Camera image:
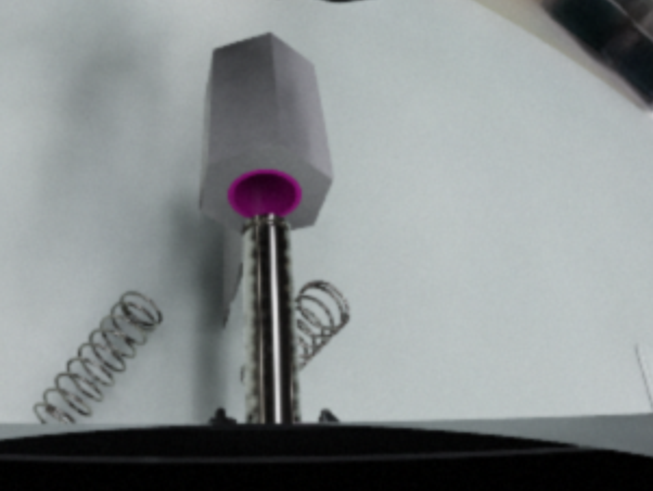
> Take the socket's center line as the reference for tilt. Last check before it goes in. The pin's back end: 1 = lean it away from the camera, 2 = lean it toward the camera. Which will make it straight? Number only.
2

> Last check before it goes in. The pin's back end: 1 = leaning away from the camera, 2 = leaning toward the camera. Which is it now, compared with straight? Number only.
1

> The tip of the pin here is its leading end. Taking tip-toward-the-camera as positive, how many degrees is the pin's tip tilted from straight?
4 degrees

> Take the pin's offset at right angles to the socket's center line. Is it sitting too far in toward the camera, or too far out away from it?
Too far out away from it

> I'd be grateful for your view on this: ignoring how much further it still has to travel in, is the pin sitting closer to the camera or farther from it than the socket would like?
farther
